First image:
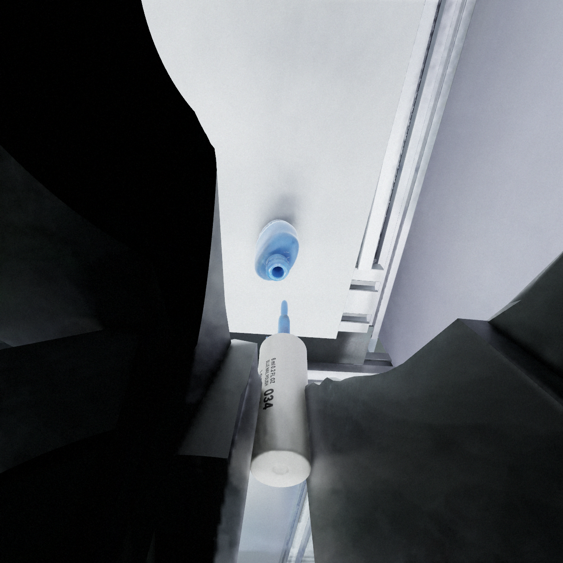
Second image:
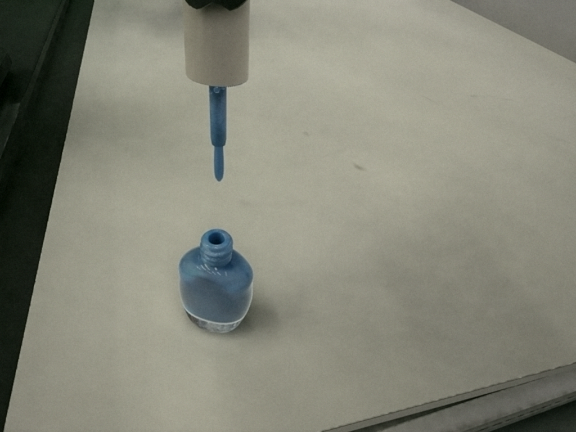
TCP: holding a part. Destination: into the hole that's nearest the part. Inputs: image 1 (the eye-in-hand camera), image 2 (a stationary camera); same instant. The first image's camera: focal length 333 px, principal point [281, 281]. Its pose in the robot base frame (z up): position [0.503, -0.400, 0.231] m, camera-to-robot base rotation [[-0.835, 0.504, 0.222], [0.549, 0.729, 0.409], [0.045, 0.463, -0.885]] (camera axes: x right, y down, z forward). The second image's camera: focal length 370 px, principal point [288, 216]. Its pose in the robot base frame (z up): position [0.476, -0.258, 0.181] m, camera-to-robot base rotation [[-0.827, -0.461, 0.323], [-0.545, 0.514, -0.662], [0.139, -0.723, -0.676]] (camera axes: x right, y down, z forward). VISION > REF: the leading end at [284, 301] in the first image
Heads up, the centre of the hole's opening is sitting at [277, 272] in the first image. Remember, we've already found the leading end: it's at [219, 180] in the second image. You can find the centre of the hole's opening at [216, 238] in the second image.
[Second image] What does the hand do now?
Swing the part's rear end 3° toward the viewer, pivoting on its leading end. Shift the part 1.8 mm away from the viewer. Then guide it straight in.
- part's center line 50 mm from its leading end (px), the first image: [282, 384]
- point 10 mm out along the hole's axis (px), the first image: [278, 281]
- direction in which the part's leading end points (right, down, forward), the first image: [0.02, -0.47, 0.88]
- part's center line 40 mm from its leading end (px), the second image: [217, 52]
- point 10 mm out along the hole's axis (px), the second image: [216, 219]
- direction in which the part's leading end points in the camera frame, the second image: [-0.11, 0.76, 0.64]
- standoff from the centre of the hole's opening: 29.7 mm
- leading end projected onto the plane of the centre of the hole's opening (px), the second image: [218, 241]
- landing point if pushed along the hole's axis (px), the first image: [281, 272]
